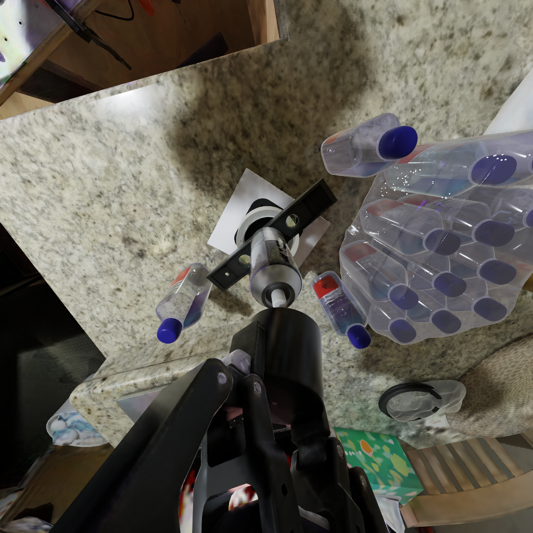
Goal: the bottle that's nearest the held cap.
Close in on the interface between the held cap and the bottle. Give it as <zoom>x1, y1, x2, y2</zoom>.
<zoom>230, 270, 340, 380</zoom>
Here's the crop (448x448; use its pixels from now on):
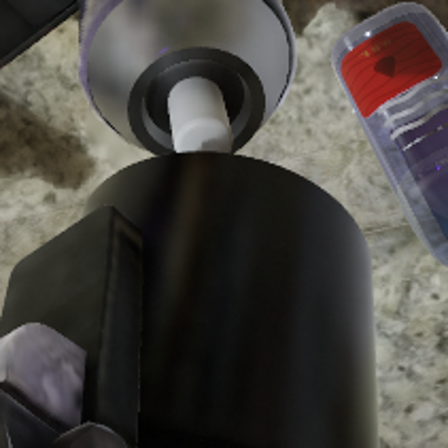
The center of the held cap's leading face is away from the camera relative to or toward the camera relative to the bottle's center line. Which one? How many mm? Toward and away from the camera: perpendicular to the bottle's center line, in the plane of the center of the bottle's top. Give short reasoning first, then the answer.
Leading end at (220, 259), bottle at (203, 145)
Gap along the axis ≈ 27.8 mm
Pushed straight on, it lands at (202, 163)
Its miss has a component of 17.5 px away from the camera
Scale that way ≈ 4.06 px/mm
Offset = 17.5 / 4.06 = 4.3 mm
Answer: away, 4.3 mm
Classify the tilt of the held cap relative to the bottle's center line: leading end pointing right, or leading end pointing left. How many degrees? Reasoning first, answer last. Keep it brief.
Leading end at (220, 259)
30 mm back along its center line: (198, 422)
If it were straight, that would be at (247, 405)
The difference has a component of 52.2 px left
At about 6.88 px/mm, that's 52.2 / 6.88 = 7.6 mm
Its back end leans asin(7.6 / 30) = 15° that way, so its leading end points right
Answer: right, 15°
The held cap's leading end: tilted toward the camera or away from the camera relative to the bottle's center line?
toward
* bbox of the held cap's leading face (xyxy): [76, 150, 371, 351]
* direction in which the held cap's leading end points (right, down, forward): [0.17, -0.54, 0.82]
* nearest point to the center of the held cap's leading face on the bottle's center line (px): (222, 239)
